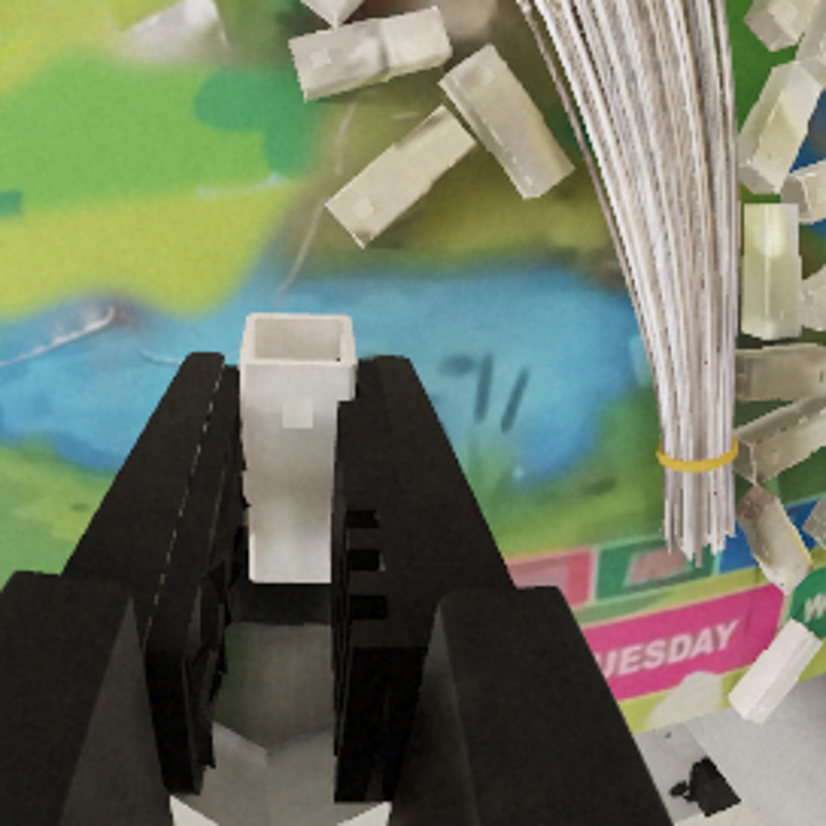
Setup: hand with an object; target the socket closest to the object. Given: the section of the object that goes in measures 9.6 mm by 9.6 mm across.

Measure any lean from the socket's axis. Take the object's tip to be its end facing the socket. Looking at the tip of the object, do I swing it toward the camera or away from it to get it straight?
Toward
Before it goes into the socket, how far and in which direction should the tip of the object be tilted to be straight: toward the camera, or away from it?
3° toward the camera
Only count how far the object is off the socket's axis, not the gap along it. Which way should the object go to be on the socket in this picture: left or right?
left
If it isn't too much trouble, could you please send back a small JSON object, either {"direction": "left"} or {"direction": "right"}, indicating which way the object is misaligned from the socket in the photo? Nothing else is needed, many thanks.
{"direction": "right"}
